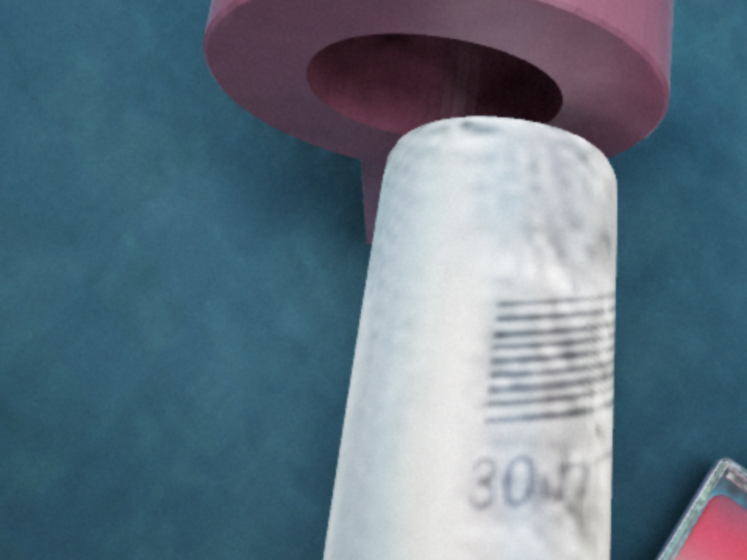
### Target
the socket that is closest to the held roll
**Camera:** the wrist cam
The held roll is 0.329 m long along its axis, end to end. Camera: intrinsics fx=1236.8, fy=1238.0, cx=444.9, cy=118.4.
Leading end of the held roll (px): [501, 166]
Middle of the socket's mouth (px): [434, 92]
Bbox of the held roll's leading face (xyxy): [390, 111, 615, 213]
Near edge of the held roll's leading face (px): [510, 111]
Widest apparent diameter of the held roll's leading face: 226 px
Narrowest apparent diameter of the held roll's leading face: 100 px
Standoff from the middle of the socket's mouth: 6.8 mm
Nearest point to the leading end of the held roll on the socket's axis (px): [428, 134]
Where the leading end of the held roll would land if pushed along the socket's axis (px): [505, 125]
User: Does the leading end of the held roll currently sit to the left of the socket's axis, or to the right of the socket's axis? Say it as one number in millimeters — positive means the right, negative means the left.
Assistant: 11.4
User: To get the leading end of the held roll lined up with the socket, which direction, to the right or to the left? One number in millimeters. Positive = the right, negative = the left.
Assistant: -11.4
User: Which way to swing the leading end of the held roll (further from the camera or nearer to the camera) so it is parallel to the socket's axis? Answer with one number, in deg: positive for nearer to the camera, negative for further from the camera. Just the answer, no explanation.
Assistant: 5
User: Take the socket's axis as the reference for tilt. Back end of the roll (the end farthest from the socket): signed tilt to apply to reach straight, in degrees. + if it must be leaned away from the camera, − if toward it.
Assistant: 5°
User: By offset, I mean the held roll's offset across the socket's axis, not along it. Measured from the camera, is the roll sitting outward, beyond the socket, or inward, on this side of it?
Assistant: Outward
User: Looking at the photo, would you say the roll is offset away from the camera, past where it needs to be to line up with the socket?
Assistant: Yes
